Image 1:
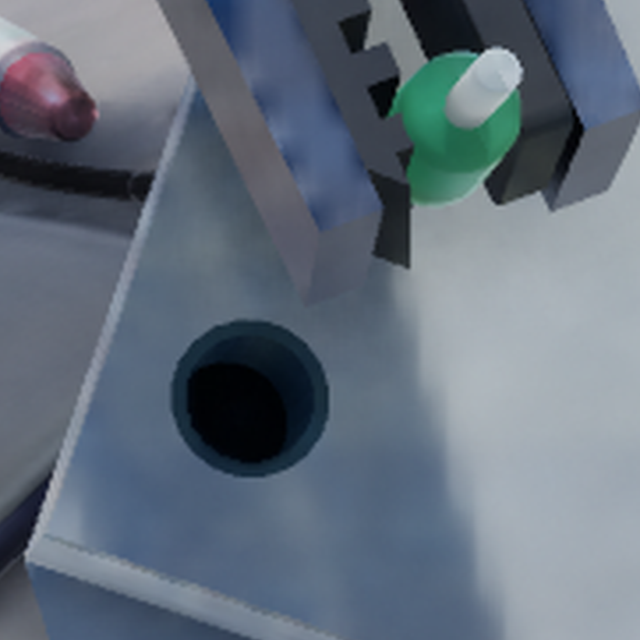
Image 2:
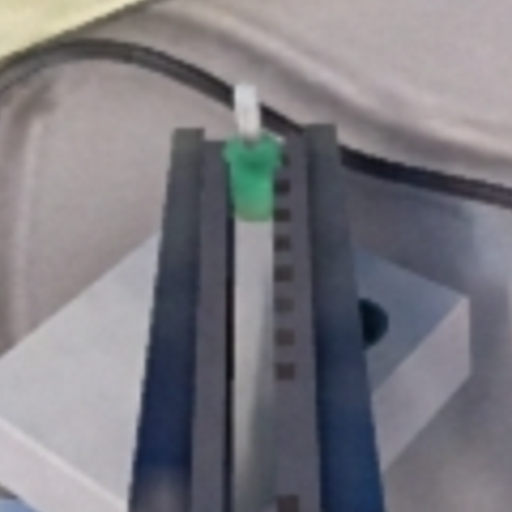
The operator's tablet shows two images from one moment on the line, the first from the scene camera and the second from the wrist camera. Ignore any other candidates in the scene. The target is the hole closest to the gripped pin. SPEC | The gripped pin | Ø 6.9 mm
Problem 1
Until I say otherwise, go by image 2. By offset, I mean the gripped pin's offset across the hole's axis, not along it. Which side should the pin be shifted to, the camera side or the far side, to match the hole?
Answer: The far side, 6.6 mm.
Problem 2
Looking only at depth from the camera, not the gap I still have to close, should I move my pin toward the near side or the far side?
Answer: Toward the far side.
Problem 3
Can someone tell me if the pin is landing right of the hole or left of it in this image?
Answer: It's landing left of it.
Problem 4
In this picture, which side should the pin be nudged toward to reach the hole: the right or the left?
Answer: It should be nudged toward the right.
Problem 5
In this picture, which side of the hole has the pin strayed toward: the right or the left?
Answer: It has strayed toward the left.
